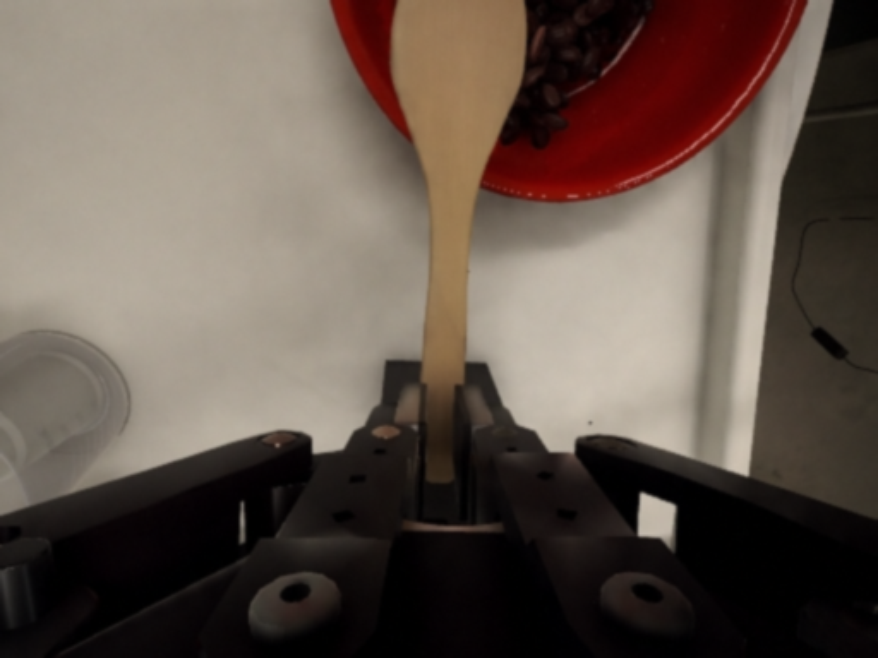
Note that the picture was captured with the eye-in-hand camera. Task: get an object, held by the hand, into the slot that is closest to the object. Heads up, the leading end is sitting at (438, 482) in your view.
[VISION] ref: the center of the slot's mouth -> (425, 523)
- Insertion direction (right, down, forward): [-0.05, 0.95, 0.31]
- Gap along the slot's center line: 11 mm
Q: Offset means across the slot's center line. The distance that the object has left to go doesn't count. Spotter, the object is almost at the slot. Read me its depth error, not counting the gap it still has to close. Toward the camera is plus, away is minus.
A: -5 mm
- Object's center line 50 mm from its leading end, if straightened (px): (448, 314)
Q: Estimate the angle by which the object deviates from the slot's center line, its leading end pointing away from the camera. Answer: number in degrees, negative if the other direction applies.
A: -1
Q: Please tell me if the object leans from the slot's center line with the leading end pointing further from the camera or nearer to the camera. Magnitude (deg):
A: Nearer, 1°
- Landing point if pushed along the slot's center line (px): (436, 513)
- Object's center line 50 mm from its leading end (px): (446, 313)
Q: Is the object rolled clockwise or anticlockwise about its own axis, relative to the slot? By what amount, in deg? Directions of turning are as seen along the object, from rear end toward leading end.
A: Clockwise, 4°
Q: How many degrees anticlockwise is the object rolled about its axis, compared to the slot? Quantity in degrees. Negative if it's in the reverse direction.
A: -4
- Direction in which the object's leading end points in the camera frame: [-0.04, 0.95, 0.29]
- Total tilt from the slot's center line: 1°
